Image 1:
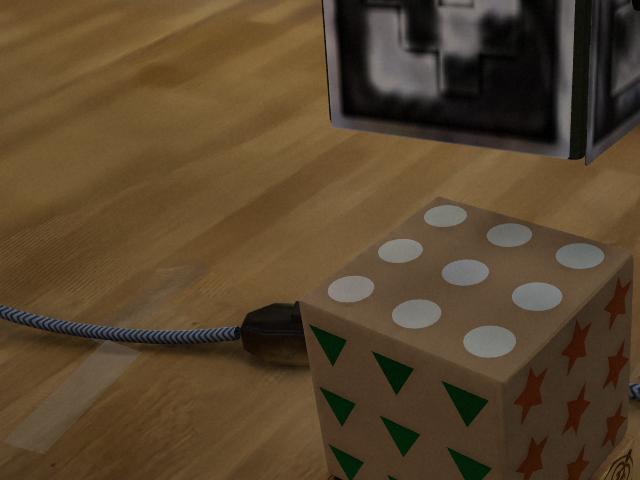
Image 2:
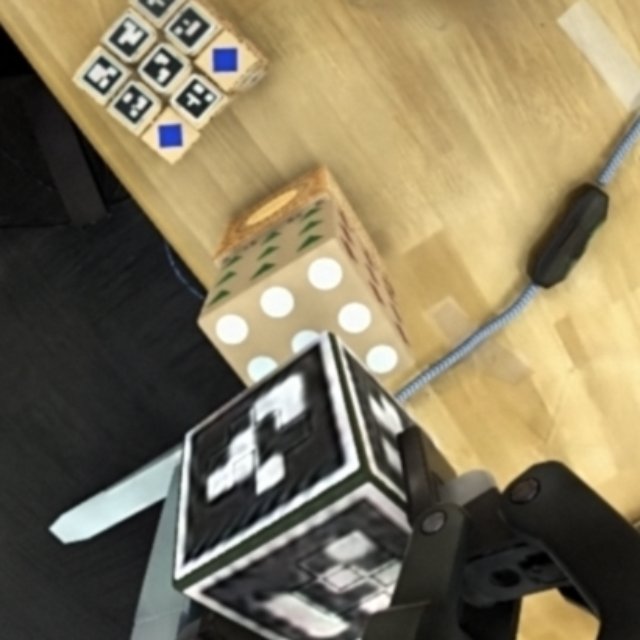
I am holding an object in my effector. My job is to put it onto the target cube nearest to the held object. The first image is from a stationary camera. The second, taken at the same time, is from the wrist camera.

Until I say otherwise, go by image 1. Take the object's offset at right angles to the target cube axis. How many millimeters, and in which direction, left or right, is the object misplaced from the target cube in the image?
11.1 mm, right

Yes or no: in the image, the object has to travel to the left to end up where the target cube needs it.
Yes

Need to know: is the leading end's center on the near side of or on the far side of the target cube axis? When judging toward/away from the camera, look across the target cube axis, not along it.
Far side

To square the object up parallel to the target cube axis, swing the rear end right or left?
Left

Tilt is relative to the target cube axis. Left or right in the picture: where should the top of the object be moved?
Left

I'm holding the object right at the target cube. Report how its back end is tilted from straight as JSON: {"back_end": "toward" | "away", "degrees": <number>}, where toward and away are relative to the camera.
{"back_end": "away", "degrees": 7}

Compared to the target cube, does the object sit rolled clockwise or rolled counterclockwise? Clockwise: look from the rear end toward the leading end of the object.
Counterclockwise
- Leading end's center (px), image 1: (509, 111)
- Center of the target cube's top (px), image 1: (465, 270)
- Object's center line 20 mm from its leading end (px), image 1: (510, 16)
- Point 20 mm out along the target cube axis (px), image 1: (460, 193)
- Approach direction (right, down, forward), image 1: [0.13, 0.85, 0.51]
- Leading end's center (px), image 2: (311, 438)
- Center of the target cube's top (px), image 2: (308, 345)
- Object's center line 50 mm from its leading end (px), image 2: (332, 573)
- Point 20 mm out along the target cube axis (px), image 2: (308, 375)
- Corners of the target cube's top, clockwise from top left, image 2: (197, 324), (335, 239), (416, 365), (286, 435)
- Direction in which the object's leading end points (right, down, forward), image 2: [-0.13, -0.54, 0.83]
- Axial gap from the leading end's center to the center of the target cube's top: 36.2 mm
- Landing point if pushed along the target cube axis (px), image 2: (310, 376)
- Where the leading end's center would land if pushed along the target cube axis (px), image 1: (514, 255)

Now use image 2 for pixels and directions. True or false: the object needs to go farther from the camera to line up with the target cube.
False

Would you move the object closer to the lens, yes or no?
Yes

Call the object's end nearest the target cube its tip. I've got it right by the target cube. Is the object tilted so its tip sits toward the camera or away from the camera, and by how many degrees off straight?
Tip toward the camera, 5°

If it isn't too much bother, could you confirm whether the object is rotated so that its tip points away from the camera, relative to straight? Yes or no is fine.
No
